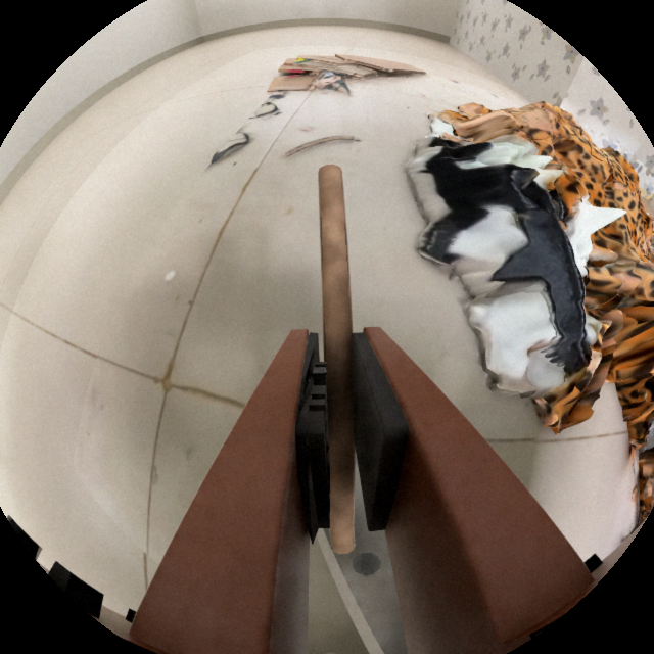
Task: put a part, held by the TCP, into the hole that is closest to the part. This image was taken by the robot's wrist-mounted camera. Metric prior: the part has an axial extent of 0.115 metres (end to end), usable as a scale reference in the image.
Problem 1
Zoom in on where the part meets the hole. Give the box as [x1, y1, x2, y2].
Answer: [280, 470, 440, 630]
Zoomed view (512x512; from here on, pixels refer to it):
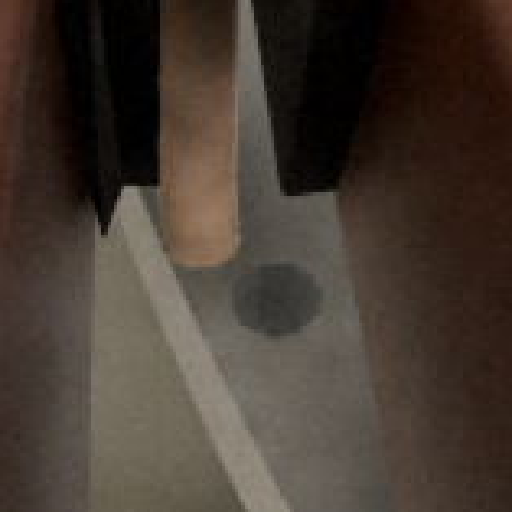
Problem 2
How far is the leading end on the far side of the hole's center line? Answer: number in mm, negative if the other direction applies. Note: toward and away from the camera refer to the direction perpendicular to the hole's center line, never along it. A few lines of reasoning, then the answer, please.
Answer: Leading end at x=201, y=244, hole at x=276, y=299
Gap along the axis ≈ 6.3 mm
Pushed straight in, it lands at x=201, y=272
Its miss has a component of 23.8 px farther from the camera
Scale that way ≈ 7.79 px/mm
Offset = 23.8 / 7.79 = 3.1 mm
=> 3.1
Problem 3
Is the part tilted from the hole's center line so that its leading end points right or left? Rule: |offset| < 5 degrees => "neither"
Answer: neither
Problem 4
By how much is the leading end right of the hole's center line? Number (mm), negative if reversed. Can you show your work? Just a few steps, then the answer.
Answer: Leading end at x=201, y=244, hole at x=276, y=299
Gap along the axis ≈ 6.3 mm
Pushed straight in, it lands at x=201, y=272
Its miss has a component of 78.0 px left
Scale that way ≈ 10.08 px/mm
Offset = 78.0 / 10.08 = 7.7 mm
=> -7.7
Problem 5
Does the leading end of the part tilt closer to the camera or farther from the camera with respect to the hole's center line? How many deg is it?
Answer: 15 degrees closer
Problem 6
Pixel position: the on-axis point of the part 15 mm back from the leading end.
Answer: x=199, y=132
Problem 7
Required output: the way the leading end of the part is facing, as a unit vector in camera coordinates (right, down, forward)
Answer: [0.04, 0.99, -0.09]
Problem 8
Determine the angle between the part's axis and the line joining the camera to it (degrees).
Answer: 46
